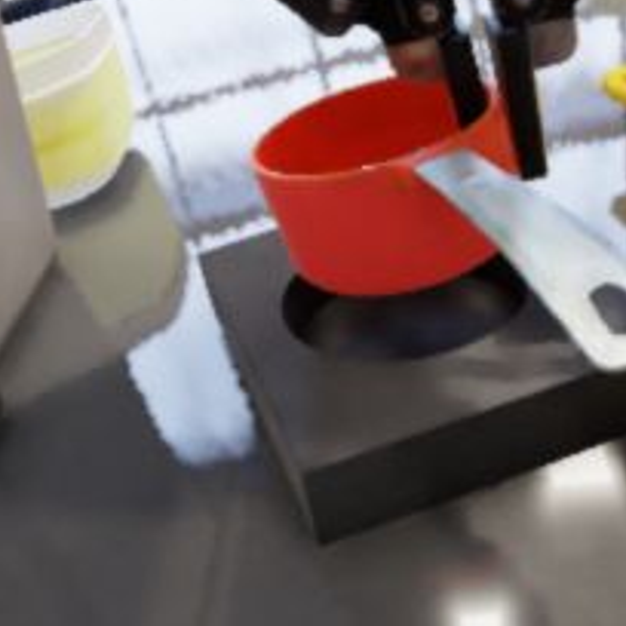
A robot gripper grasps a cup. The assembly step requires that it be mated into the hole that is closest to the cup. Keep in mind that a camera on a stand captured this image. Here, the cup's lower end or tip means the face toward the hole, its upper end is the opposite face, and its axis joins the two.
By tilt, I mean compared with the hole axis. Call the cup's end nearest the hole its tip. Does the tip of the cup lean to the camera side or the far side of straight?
It leans to the camera side, by 2°.

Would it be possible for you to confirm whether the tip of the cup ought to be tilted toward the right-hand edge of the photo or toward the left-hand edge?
It ought to be tilted toward the left-hand edge.

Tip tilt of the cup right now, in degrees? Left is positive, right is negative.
-6°

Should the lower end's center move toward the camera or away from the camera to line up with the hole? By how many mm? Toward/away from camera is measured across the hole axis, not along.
Toward, 7.1 mm

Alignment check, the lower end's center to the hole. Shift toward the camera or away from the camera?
Toward

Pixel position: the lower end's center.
x=407, y=236

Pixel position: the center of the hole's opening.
x=403, y=285

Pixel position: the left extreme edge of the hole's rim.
x=278, y=304

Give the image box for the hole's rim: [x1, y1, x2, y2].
[281, 225, 530, 361]

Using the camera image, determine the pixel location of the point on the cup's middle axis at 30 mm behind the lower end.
x=374, y=128

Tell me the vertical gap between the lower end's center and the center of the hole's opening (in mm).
10.0 mm

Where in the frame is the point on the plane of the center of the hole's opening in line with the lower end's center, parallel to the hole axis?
x=413, y=270

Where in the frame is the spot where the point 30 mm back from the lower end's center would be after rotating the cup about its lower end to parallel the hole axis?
x=387, y=126
